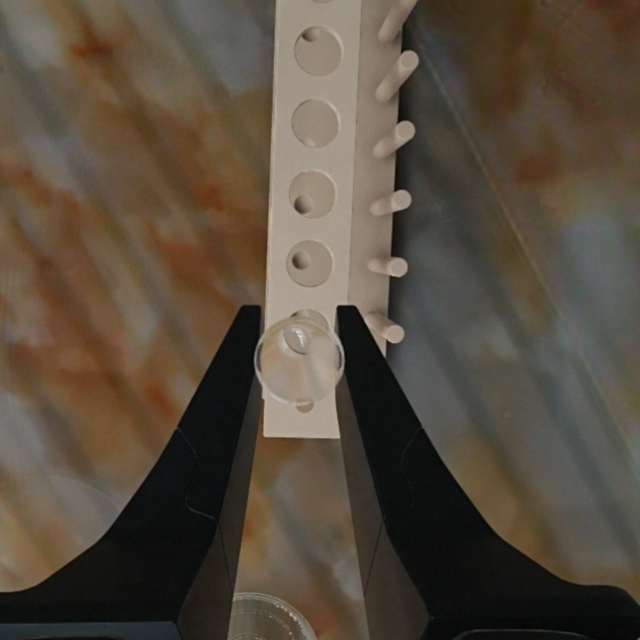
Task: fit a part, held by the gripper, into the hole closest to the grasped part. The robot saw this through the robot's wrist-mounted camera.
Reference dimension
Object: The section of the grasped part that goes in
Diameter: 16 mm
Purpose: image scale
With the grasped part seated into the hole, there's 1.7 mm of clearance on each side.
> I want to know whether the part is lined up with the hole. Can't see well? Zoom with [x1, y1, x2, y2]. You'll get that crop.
[230, 310, 360, 440]
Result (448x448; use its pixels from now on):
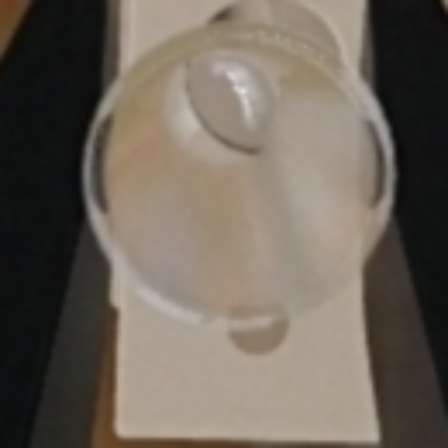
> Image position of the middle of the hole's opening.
(267, 75)
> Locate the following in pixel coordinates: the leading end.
(222, 105)
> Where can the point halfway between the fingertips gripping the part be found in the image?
(213, 34)
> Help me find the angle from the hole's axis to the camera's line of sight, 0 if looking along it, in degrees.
7.3°
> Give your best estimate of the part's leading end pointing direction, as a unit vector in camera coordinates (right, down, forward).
[-0.04, 0.01, 1.00]
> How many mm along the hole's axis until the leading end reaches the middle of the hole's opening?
Hard to tell when looking along the axis: roughly 0 to 7 mm. A look from the side would help.
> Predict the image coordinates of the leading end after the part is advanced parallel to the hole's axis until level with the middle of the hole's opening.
(221, 102)
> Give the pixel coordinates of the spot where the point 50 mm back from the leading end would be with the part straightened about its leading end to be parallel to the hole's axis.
(242, 167)
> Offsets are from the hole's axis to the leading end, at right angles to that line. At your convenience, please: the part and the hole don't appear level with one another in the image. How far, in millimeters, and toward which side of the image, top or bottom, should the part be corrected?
Toward the top, 3 mm
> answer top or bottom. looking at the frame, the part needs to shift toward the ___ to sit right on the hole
top
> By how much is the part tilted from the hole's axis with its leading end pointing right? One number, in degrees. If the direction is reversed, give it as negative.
2.0
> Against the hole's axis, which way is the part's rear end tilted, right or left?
left
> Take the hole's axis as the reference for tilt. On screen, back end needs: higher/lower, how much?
Lower, 6.0°
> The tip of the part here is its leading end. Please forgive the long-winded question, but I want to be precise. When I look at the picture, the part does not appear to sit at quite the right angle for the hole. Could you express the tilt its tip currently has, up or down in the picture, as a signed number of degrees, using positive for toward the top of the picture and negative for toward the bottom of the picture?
-6.0°
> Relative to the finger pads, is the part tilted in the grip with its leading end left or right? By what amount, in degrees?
0.0°
